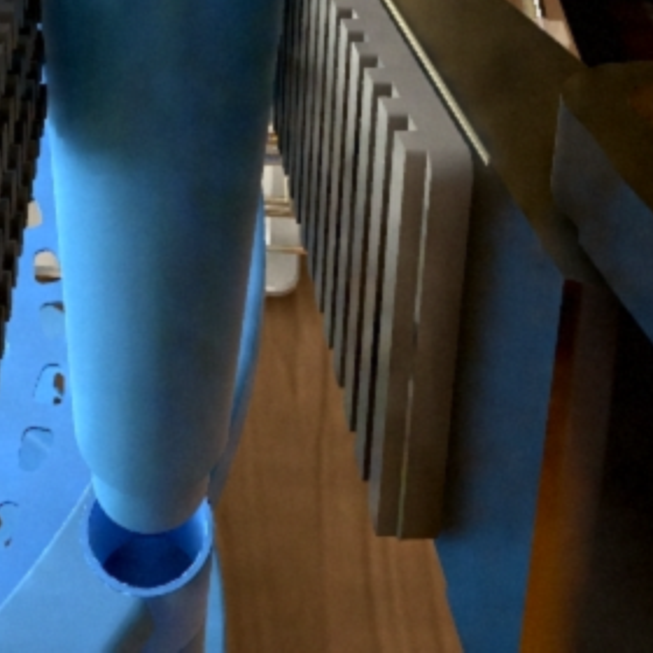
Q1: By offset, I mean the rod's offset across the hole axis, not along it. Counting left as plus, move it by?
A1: 0.7 mm

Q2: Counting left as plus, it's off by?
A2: -0.7 mm

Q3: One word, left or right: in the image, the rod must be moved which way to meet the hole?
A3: left

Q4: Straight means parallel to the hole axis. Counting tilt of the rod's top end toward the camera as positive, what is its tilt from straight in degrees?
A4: 3.3°

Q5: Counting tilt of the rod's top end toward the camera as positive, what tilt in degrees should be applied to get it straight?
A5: -3.3°

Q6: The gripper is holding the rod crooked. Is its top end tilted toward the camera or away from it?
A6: toward

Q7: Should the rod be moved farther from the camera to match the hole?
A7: Yes

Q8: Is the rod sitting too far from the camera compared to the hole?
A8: No

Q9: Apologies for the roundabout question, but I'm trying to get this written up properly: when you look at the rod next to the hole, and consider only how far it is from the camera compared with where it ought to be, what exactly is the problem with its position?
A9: It's too close to the camera
